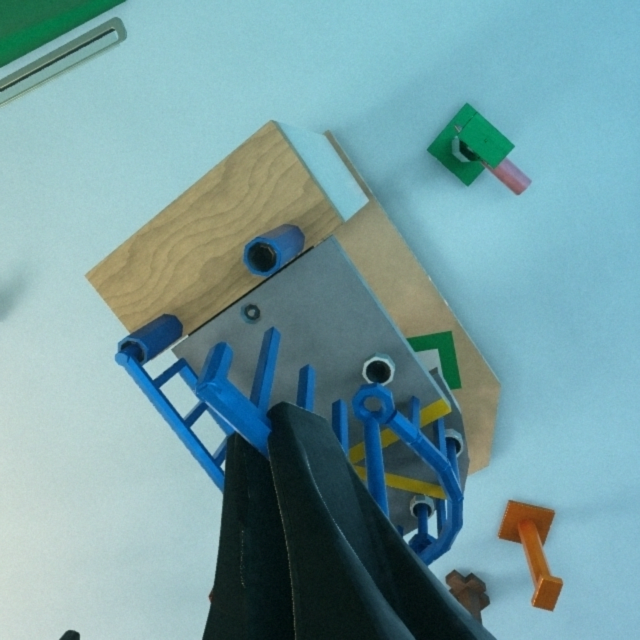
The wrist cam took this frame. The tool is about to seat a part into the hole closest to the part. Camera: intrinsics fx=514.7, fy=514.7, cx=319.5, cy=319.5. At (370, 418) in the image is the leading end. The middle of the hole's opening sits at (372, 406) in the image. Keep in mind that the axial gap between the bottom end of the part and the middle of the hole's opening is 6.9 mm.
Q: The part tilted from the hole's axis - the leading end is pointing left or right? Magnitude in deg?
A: 9.7° left

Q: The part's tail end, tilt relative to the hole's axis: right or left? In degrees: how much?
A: 9.7° right

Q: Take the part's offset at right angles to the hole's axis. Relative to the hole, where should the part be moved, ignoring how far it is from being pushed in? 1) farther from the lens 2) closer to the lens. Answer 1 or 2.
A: 2

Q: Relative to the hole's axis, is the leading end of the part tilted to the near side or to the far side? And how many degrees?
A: 12.1° to the near side

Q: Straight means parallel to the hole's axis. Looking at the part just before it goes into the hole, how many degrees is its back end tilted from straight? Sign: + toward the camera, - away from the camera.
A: -12.1°
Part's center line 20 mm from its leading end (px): (373, 457)
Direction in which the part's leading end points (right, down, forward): [0.02, -0.50, 0.87]
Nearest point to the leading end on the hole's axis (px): (370, 415)
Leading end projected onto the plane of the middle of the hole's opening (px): (371, 410)
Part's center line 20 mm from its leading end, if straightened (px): (365, 446)
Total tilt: 15.5°
